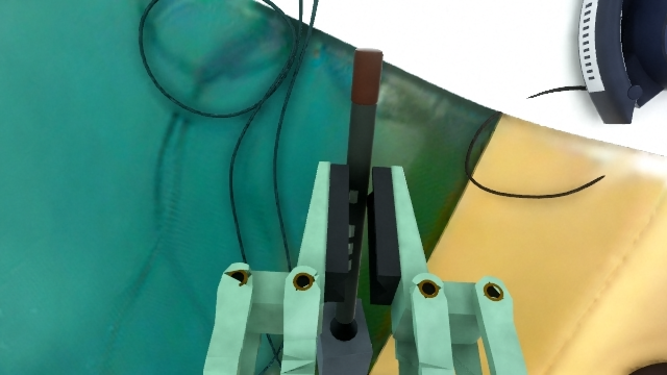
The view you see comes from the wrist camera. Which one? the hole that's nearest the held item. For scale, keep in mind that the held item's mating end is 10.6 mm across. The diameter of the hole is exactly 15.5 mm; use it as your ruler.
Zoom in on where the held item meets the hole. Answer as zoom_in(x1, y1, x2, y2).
zoom_in(310, 230, 420, 340)
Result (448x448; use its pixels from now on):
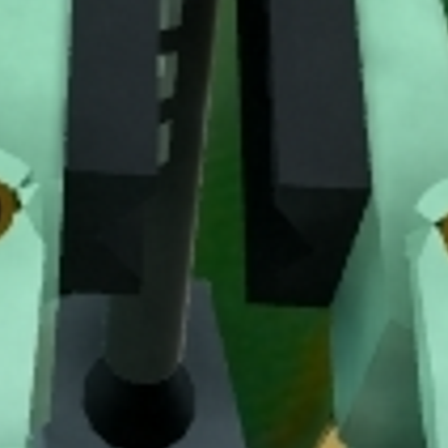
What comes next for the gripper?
Tilt the held item's rear end 16° toward the viewer, pivoting on its leading end. Then guide it straight in.
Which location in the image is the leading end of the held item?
[142, 358]
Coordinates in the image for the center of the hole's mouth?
[139, 397]
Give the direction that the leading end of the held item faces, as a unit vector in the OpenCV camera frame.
[-0.05, 0.89, 0.45]
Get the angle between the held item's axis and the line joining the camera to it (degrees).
45°
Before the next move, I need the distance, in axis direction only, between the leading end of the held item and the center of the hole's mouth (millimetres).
7 mm
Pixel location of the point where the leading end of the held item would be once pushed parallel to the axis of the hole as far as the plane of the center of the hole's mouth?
[138, 386]
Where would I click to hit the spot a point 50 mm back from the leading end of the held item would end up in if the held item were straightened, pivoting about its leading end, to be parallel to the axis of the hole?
[172, 130]
